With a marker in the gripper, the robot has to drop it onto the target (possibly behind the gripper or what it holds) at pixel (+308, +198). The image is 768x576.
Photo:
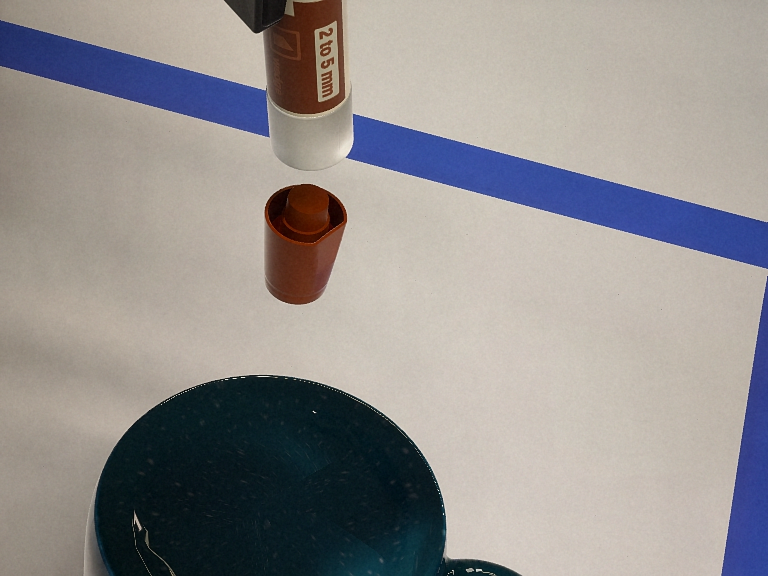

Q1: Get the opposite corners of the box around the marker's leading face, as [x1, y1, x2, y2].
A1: [270, 110, 353, 171]
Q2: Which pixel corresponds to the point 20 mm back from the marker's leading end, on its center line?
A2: [308, 75]
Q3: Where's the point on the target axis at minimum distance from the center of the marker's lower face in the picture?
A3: [318, 134]
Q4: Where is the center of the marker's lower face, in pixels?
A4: [311, 140]
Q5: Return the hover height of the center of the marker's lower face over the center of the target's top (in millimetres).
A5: 20.1 mm
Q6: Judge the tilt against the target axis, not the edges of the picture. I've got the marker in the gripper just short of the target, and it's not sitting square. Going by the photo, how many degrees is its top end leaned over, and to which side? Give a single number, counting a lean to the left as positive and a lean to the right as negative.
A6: 8°
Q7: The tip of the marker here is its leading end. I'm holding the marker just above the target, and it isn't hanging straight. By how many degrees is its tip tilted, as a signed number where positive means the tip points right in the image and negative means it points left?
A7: 8°
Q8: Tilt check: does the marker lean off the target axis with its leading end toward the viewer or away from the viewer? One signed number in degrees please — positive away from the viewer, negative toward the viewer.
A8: 4
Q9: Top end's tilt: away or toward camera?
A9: toward
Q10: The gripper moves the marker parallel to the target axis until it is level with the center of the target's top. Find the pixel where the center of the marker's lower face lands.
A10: [301, 204]
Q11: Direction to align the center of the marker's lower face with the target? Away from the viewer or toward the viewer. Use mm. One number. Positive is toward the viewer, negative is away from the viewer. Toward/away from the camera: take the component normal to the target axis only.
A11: -2.3
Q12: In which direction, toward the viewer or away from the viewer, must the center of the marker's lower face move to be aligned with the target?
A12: Away
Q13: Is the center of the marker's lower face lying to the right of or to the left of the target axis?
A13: Left
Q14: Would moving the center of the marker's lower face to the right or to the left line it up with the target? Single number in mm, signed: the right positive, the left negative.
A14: 1.2
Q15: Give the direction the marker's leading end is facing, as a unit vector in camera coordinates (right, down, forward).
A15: [0.01, 0.62, 0.78]
